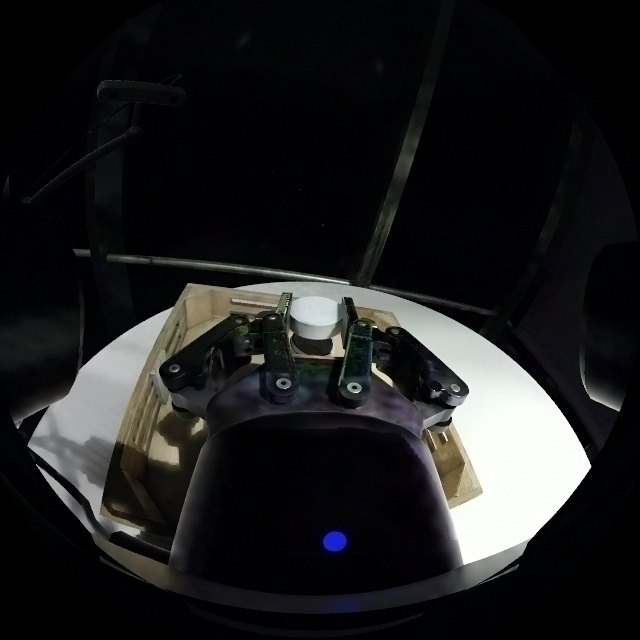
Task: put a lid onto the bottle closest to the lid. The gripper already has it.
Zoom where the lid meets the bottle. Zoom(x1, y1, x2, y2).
zoom(250, 280, 350, 380)
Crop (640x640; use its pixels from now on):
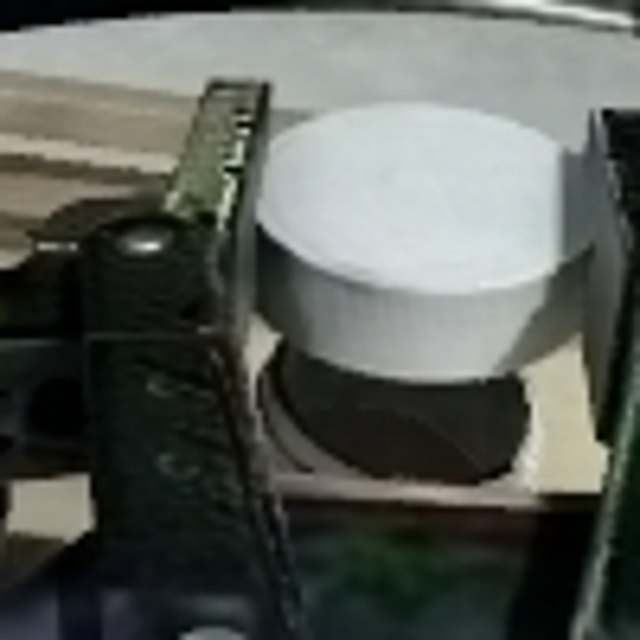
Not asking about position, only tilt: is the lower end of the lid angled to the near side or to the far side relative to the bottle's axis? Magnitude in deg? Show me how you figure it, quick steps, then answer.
If it were straight, the lid would be seen about 54° from end-on
It's seen about 56° from end-on
Its tail end leans 56 - 54 = 2° to the far side, so its lower end points to the near side
=> Near side, 2°
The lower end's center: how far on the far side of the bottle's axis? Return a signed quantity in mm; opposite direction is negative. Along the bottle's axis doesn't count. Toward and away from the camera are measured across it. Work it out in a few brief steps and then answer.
Lower end at (418, 275), bottle at (408, 386)
Gap along the axis ≈ 19.7 mm
Pushed straight on, it lands at (378, 402)
Its miss has a component of 24.3 px to the near side
Scale that way ≈ 5.28 px/mm
Offset = 24.3 / 5.28 = 4.6 mm
=> -4.6
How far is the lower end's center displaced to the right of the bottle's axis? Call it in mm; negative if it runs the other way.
-2.9
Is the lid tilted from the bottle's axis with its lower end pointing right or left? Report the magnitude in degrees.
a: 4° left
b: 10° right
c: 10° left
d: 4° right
b
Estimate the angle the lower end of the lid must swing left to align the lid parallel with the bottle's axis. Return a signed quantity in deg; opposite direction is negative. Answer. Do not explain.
10
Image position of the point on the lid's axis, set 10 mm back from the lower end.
(424, 199)
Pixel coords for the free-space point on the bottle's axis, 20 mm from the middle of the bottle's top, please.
(450, 259)
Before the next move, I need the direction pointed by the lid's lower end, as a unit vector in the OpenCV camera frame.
[-0.08, 0.84, 0.54]
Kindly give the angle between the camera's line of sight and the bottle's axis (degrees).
51°
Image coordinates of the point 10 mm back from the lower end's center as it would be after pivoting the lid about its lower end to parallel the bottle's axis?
(440, 204)
